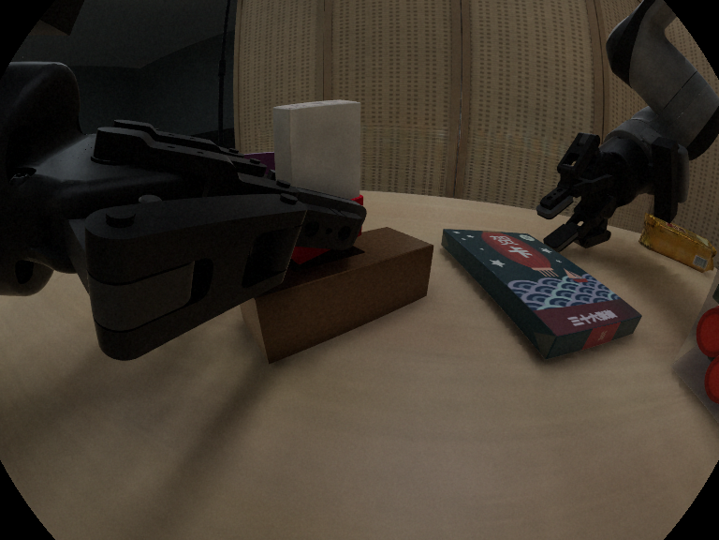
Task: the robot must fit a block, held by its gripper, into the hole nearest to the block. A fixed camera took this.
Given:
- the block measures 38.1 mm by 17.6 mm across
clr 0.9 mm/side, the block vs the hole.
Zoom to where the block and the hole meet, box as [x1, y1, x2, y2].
[210, 100, 450, 340]
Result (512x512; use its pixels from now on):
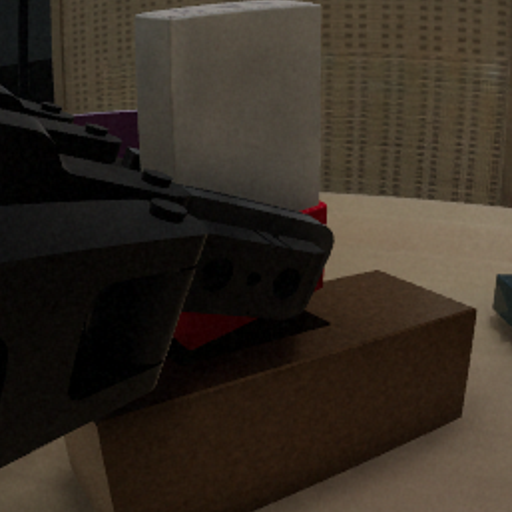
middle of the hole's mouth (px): (239,329)
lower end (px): (238,300)
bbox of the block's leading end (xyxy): [147, 258, 324, 352]
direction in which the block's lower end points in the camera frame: [-0.04, 0.77, 0.64]
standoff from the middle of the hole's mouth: 7 mm
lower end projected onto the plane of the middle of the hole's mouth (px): (239,327)
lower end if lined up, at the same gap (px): (239,301)
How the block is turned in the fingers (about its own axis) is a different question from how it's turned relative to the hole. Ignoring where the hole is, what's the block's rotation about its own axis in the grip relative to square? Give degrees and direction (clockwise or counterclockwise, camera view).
7° counterclockwise
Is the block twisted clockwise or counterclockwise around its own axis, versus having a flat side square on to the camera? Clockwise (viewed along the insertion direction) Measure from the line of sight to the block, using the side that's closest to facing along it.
counterclockwise
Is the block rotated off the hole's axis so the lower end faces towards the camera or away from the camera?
away
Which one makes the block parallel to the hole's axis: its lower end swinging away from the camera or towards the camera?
towards
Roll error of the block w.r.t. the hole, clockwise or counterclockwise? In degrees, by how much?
counterclockwise, 6°
